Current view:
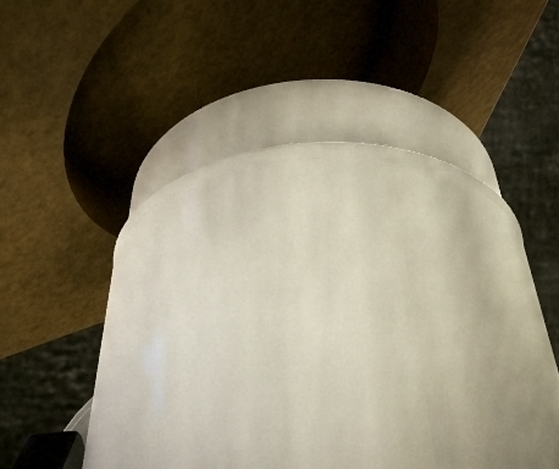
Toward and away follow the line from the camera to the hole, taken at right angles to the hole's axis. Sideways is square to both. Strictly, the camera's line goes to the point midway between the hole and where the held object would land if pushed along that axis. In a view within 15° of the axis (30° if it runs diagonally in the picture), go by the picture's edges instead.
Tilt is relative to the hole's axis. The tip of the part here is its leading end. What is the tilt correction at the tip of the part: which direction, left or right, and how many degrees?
Left, 24°
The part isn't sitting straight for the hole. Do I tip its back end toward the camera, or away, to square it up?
Away
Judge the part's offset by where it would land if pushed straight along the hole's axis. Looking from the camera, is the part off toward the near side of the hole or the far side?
Far side
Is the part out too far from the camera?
Yes
